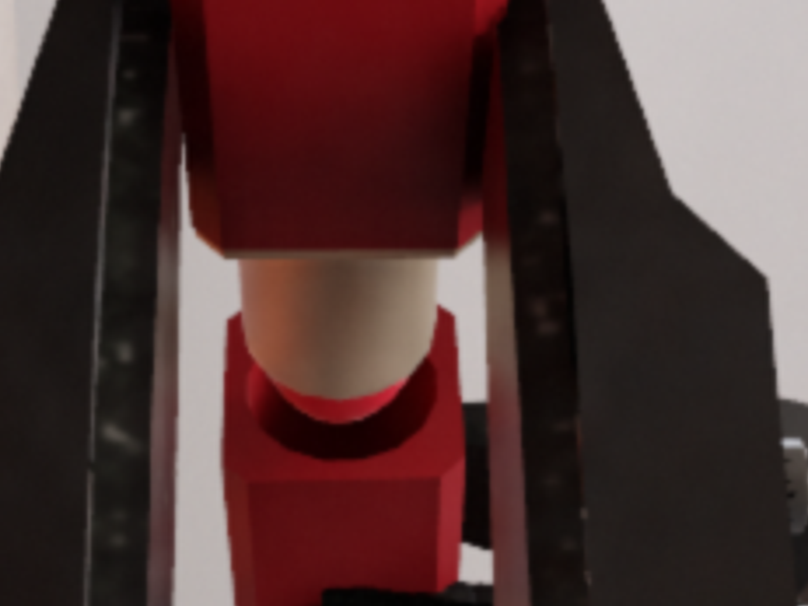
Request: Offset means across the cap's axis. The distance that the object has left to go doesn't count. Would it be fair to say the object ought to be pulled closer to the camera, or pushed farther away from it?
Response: pushed
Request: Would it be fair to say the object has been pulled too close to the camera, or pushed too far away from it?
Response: pulled
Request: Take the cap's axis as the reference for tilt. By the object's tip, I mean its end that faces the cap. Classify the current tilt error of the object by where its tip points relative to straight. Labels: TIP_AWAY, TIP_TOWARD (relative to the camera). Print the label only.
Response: TIP_AWAY
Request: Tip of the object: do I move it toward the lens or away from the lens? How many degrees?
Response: Toward the lens, 5°
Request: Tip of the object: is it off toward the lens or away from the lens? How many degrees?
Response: Away from the lens, 5°
